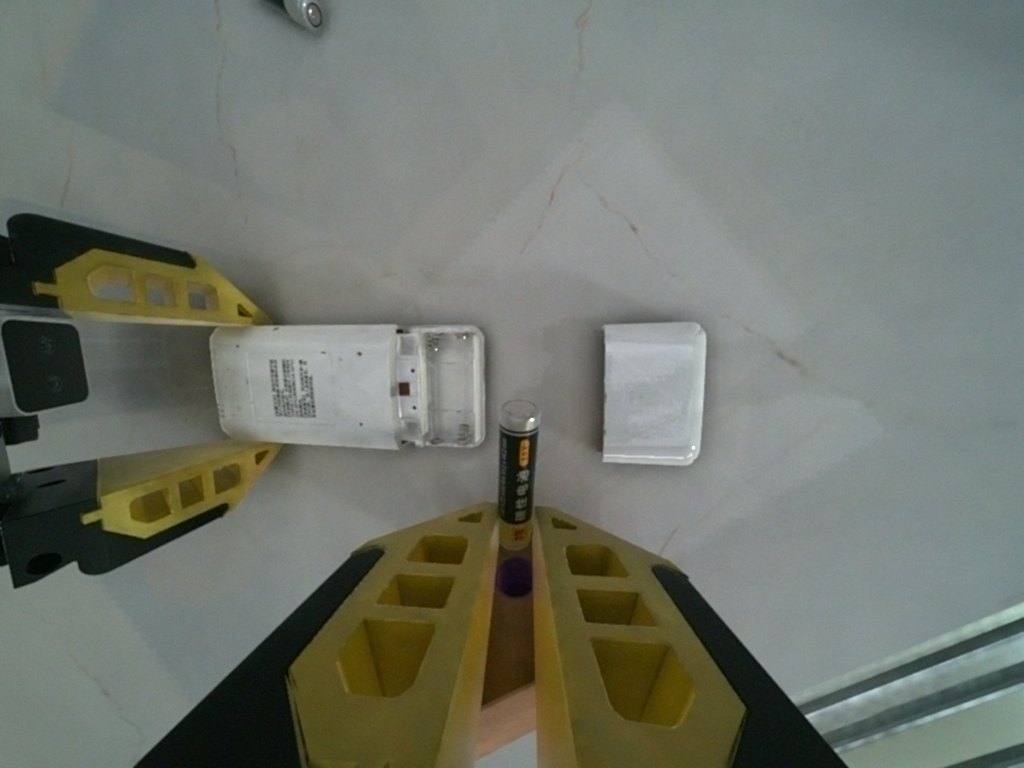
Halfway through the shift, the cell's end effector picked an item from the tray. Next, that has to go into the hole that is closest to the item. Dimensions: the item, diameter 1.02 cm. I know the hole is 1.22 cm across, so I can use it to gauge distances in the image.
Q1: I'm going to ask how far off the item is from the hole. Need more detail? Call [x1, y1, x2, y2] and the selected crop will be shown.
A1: [380, 430, 630, 680]
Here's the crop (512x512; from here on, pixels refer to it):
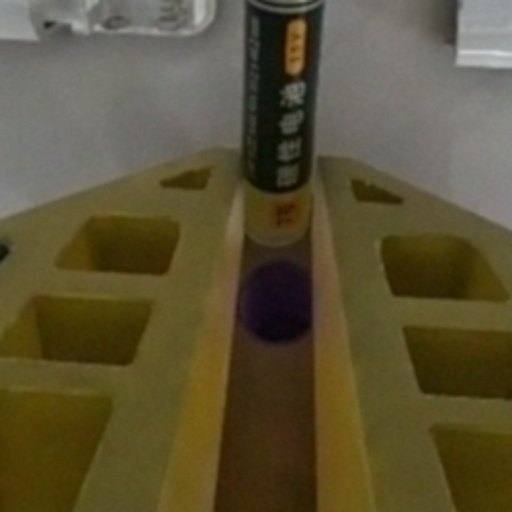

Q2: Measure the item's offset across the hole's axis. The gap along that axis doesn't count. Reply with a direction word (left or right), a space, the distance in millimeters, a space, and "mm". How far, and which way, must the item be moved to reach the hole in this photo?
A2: left 1 mm

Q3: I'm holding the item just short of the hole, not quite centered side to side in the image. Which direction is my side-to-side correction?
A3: Leftward.

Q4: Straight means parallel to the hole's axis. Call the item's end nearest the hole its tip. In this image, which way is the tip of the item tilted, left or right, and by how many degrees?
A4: Left, 7 degrees

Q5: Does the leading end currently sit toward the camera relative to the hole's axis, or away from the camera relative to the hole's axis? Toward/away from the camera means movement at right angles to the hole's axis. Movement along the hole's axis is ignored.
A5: Away

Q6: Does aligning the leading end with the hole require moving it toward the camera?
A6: Yes

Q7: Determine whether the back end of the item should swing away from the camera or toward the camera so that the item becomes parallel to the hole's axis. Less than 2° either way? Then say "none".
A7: Toward
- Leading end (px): [274, 223]
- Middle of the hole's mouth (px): [278, 300]
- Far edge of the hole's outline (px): [274, 262]
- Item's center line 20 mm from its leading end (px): [279, 116]
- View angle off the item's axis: 39°
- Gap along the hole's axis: 16 mm
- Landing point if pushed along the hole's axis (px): [282, 289]
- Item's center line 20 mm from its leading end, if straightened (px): [262, 125]
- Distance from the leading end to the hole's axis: 2 mm
